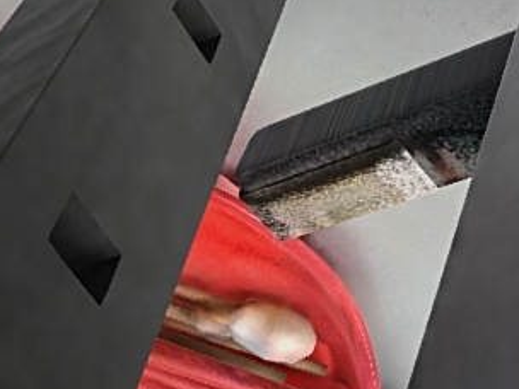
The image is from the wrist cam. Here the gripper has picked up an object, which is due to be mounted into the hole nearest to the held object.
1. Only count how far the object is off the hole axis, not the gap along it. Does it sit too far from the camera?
No.
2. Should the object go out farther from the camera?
Yes
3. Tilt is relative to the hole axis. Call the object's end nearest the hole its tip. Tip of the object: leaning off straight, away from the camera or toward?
Away
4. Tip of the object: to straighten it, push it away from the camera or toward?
Toward
